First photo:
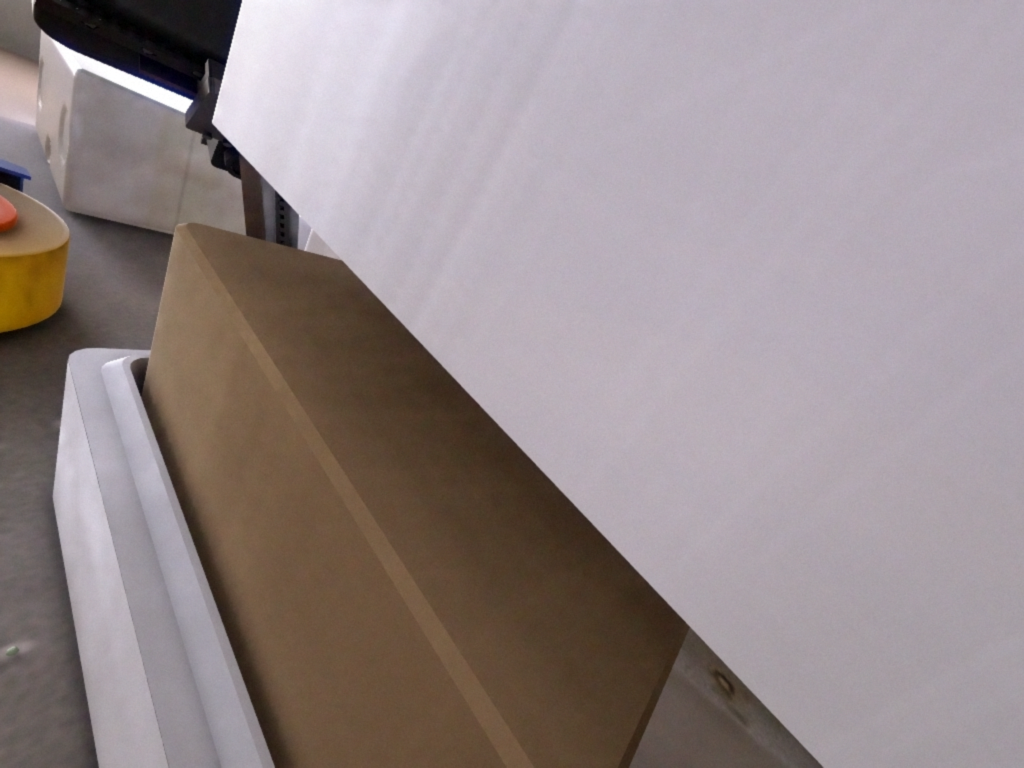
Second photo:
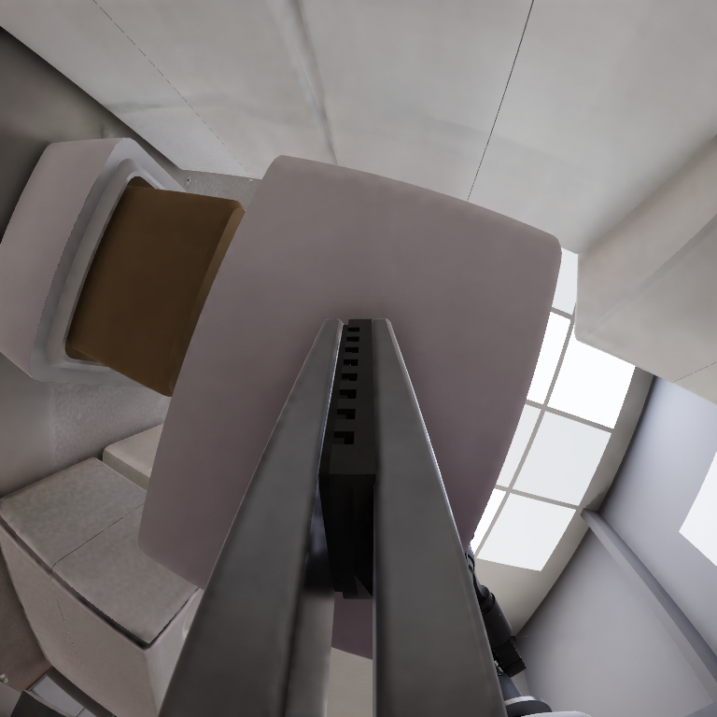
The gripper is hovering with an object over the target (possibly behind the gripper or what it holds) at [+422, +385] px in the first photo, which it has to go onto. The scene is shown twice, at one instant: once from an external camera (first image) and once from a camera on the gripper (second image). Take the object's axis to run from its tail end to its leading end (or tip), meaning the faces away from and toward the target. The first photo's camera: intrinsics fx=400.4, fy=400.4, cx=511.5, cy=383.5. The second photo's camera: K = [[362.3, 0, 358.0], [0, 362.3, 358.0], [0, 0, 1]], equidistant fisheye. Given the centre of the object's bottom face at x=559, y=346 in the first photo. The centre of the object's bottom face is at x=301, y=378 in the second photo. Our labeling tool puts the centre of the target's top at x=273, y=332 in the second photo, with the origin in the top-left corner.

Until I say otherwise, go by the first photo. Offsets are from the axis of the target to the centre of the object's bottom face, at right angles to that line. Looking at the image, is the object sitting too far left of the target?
No
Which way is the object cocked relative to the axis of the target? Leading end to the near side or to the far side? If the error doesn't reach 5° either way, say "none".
none
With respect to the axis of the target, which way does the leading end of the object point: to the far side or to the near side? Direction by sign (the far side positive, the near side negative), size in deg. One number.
-1
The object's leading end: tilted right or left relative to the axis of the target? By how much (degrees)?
Left, 1°
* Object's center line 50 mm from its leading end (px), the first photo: x=670, y=181
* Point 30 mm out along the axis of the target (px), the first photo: x=466, y=301
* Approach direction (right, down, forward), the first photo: [-0.49, 0.79, 0.36]
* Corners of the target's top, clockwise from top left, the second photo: x=237, y=197, x=323, y=305, x=292, y=395, x=162, y=397
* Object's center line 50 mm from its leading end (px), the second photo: x=391, y=411
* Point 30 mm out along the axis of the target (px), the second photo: x=318, y=347
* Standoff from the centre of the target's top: 32 mm
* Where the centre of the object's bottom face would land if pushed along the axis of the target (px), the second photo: x=248, y=359
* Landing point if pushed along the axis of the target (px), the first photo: x=506, y=428
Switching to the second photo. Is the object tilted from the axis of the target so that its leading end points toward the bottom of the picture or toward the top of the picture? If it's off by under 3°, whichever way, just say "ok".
ok
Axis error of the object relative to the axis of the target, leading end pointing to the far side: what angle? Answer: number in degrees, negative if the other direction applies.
0
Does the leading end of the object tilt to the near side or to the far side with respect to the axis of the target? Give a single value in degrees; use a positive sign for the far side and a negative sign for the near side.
0
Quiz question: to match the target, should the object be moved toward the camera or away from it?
Away from it
